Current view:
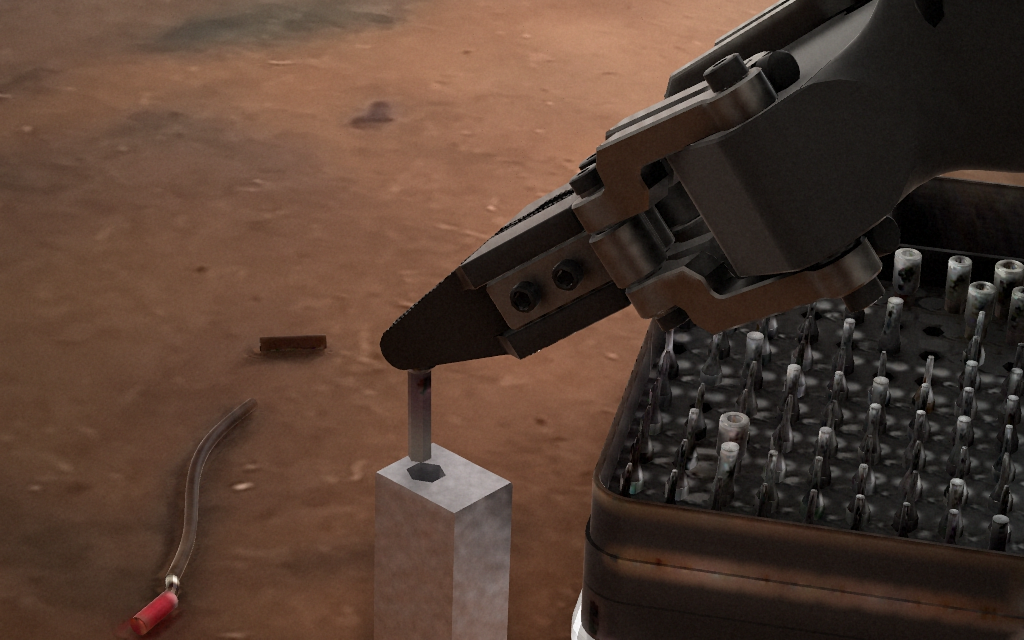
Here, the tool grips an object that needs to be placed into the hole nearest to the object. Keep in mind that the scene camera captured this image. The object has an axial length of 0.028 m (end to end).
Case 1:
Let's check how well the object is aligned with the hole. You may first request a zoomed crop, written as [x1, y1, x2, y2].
[340, 310, 520, 490]
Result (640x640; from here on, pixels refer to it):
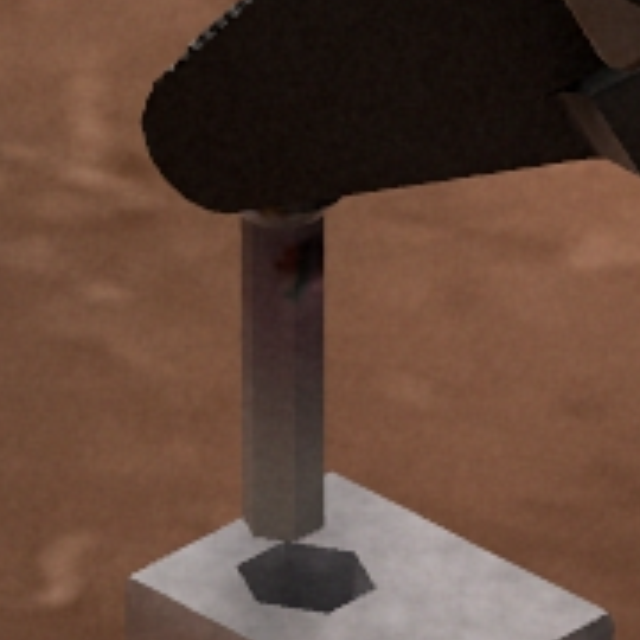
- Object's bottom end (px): [283, 522]
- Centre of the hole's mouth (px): [306, 577]
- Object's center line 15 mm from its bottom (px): [281, 276]
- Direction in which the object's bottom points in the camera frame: [-0.01, 0.90, 0.44]
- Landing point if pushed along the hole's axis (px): [282, 561]
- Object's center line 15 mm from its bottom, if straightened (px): [288, 281]
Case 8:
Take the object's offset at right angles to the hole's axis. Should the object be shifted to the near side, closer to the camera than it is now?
Yes
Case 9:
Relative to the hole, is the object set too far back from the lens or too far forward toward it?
Too far back from the lens, 1.6 mm.
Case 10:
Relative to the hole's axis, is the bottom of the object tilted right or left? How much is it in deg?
Right, 1°
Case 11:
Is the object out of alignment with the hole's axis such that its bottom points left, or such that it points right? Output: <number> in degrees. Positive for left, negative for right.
-1
